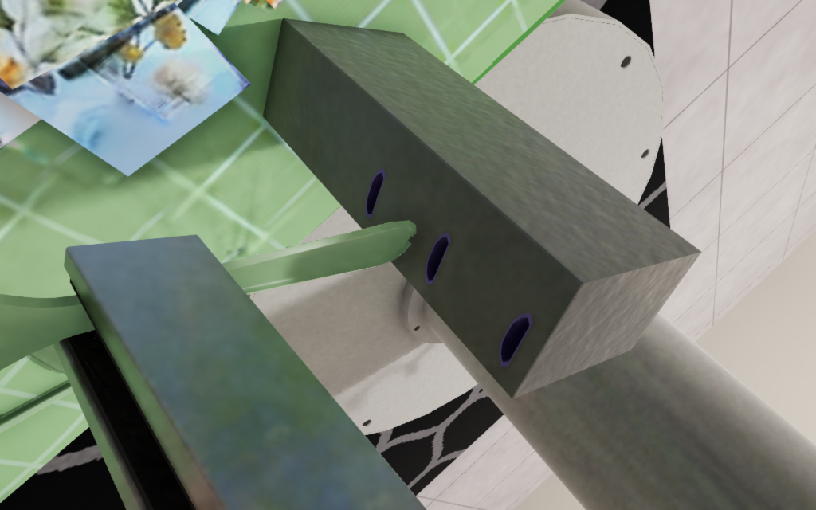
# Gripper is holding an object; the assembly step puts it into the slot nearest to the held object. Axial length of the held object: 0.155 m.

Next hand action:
Tilt the object's rear end 4 degrees toward the top of the picture and 11 degrees away from the viewer, pivoting on its leading end. Move the object 7.2 mm toward the bottom of the picture and 0.9 mm away from the viewer. Then guide it straight in.
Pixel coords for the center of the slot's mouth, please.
[436, 257]
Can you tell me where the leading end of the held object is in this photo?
[410, 236]
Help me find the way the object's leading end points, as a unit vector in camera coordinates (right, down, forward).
[0.63, -0.17, 0.76]
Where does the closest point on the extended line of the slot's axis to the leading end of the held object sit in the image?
[412, 261]
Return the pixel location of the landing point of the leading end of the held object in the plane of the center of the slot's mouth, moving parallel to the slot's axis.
[434, 233]
